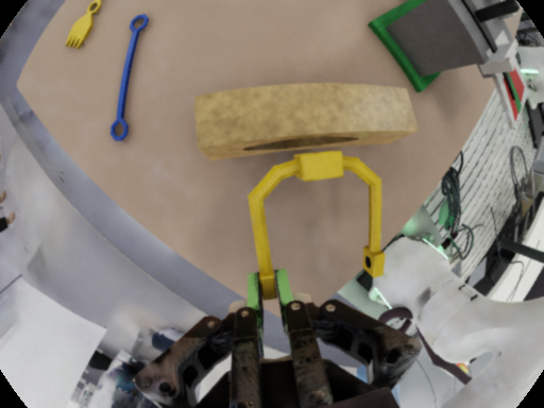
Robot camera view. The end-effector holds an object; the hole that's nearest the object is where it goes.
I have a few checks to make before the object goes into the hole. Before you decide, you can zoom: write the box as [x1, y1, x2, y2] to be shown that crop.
[250, 80, 490, 320]
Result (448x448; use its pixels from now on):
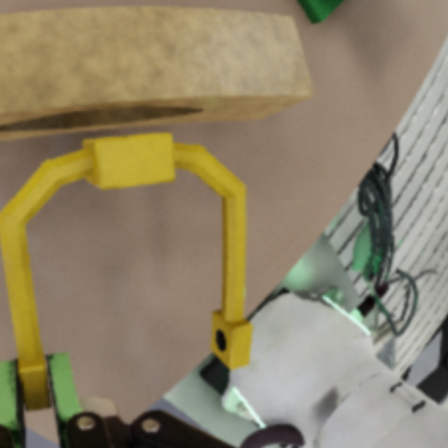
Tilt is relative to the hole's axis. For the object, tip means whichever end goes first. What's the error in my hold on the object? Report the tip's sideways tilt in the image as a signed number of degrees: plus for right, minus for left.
3°
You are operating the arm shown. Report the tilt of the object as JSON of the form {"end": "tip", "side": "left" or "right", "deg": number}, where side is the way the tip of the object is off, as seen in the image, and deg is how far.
{"end": "tip", "side": "right", "deg": 3}
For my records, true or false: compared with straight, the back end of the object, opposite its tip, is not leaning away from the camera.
False
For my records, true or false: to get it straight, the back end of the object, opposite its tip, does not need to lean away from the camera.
True
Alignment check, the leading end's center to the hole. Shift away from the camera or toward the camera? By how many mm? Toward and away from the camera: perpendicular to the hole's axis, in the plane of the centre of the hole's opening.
Unclear from this view: somewhere between 5 mm away and 19 mm away. I'd look again from closer, or from another side.
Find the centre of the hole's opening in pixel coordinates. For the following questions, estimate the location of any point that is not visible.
(100, 117)
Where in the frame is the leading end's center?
(124, 136)
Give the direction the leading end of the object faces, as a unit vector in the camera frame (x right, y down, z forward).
[-0.12, -0.97, -0.22]
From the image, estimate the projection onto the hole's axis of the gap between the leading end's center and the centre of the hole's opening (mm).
10 mm
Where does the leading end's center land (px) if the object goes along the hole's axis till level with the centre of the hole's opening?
(119, 106)
